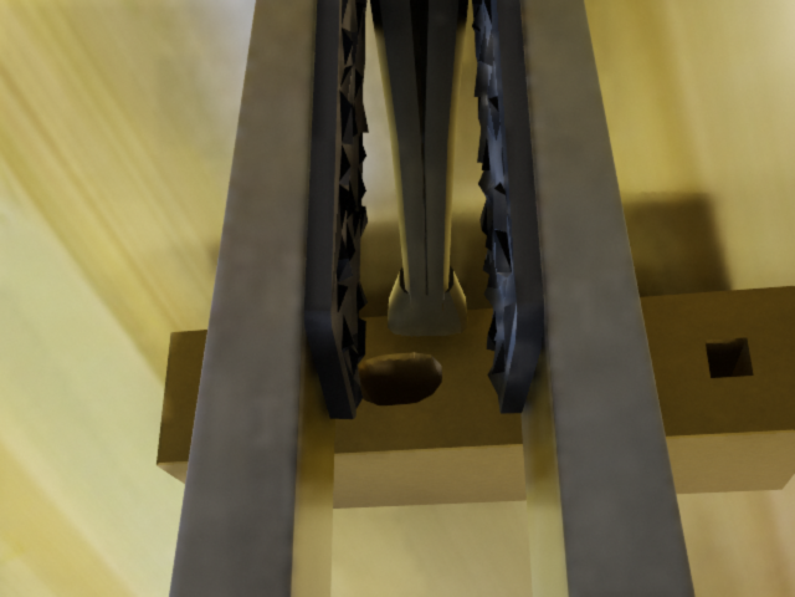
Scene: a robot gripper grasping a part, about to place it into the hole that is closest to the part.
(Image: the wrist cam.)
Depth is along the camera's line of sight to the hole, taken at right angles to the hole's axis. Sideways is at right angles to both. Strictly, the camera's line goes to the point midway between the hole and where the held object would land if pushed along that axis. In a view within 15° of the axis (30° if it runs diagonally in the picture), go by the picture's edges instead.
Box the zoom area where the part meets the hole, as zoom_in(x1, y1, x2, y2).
zoom_in(220, 80, 630, 490)
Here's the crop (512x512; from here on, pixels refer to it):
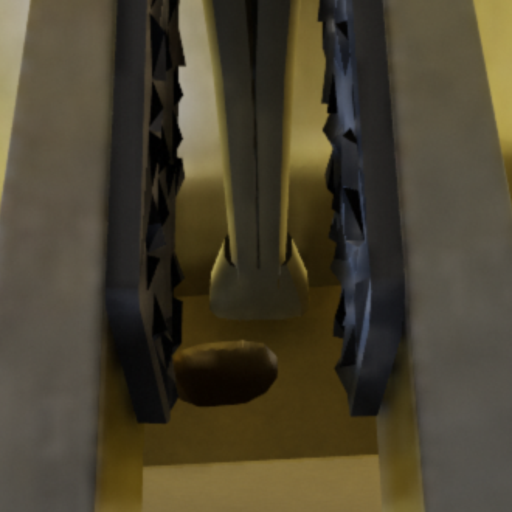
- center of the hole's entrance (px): (222, 373)
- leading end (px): (259, 308)
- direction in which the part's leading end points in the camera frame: [0.04, 0.61, 0.79]
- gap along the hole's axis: 3.4 mm
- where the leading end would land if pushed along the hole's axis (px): (263, 318)
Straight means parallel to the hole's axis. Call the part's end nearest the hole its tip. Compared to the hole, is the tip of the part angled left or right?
Left.
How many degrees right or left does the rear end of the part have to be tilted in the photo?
12° left.
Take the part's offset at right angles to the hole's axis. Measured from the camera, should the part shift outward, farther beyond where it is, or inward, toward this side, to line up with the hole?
Inward
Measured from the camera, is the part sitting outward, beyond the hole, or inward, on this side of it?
Outward
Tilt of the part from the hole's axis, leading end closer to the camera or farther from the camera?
closer
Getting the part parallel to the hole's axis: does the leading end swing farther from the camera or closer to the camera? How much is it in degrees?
farther, 9 degrees
